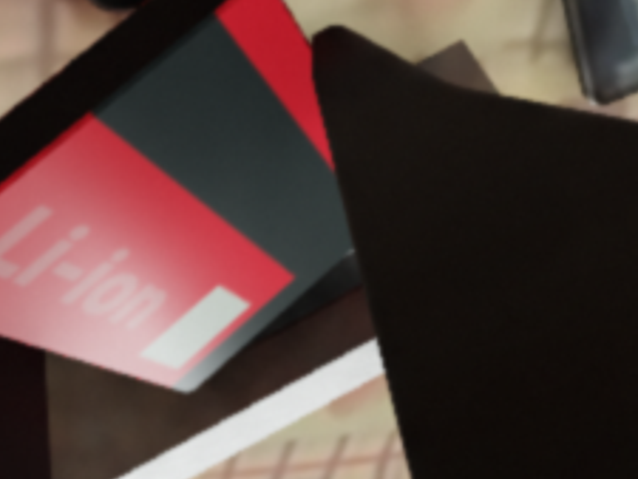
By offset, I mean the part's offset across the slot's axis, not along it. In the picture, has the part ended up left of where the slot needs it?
Yes
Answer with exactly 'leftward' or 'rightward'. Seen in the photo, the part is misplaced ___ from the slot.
leftward
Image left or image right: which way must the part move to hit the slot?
Image right
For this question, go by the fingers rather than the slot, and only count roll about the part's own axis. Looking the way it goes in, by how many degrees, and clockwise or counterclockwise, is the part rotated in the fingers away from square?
It's rotated 17° counterclockwise away from square.
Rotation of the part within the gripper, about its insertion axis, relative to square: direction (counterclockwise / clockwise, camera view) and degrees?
counterclockwise, 17°
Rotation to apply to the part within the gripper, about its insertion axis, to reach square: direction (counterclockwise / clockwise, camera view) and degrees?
clockwise, 17°
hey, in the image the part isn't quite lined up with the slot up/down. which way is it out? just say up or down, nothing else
down
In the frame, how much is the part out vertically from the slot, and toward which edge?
2 mm, toward the bottom edge
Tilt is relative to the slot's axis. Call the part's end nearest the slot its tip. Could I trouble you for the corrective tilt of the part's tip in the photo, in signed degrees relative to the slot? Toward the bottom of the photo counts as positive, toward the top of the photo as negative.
-2°
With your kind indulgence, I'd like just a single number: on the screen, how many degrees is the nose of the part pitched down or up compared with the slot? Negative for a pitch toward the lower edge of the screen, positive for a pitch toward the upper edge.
-2°
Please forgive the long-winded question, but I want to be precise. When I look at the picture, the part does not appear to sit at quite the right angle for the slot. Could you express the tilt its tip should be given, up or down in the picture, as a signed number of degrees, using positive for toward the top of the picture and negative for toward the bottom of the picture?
+2°
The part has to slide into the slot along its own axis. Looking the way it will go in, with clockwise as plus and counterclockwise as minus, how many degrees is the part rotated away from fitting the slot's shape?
-12°
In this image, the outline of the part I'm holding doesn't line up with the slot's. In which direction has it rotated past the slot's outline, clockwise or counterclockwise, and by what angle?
Counterclockwise, 12°.
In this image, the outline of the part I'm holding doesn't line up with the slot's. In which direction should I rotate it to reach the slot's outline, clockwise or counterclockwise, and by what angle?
Clockwise, 12°.
